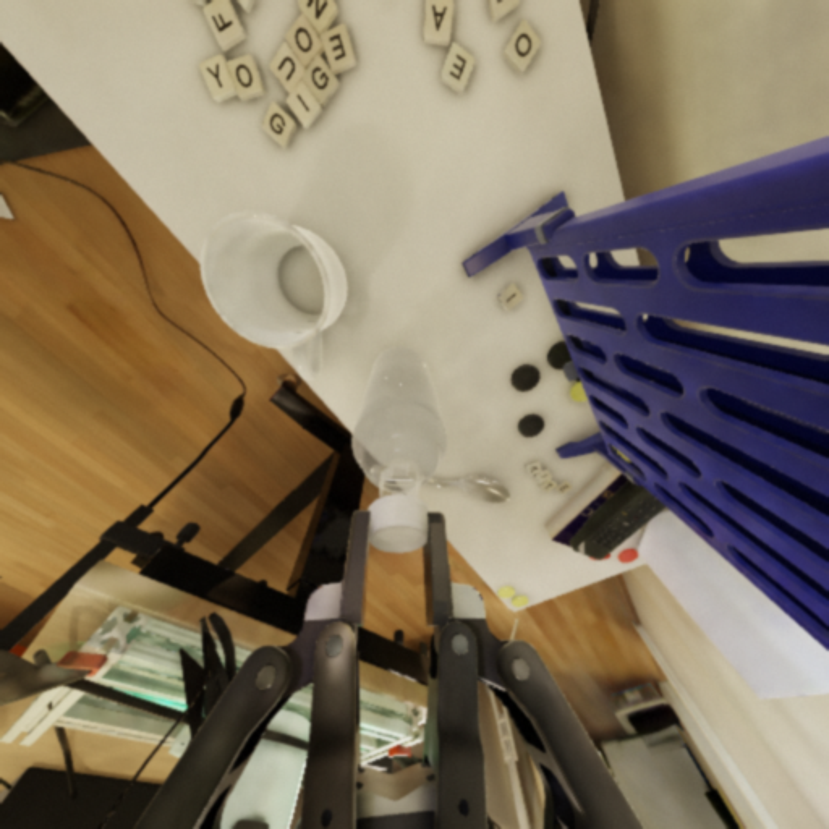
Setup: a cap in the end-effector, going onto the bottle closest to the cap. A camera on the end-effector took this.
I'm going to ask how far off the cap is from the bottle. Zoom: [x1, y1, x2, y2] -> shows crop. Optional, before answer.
[310, 410, 480, 580]
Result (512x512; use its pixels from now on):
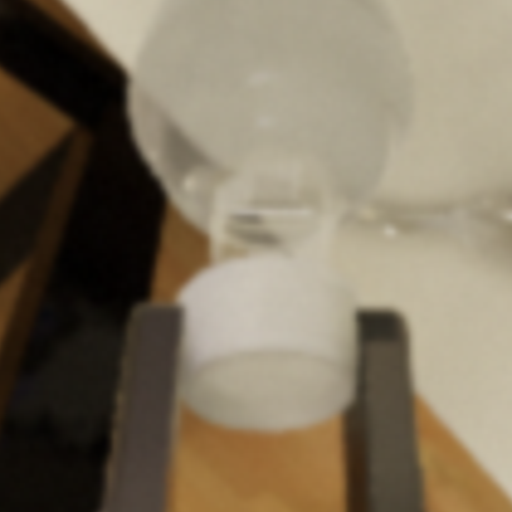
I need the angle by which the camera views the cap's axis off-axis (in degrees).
60 degrees
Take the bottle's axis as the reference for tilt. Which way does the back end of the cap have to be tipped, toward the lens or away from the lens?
Toward the lens
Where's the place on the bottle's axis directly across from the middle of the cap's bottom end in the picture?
(270, 328)
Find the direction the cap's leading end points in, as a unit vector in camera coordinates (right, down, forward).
[-0.03, -0.64, 0.76]
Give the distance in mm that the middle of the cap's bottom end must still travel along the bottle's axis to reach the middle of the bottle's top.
19 mm
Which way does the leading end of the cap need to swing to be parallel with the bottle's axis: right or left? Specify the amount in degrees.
0 degrees
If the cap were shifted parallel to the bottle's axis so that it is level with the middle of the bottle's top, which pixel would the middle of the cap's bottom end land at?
(271, 224)
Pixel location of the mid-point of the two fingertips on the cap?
(269, 327)
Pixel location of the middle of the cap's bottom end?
(270, 308)
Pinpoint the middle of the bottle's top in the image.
(272, 244)
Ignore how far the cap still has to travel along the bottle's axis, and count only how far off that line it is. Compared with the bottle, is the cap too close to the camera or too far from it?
Too close
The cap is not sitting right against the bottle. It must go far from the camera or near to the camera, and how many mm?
Far from the camera, by 4 mm.
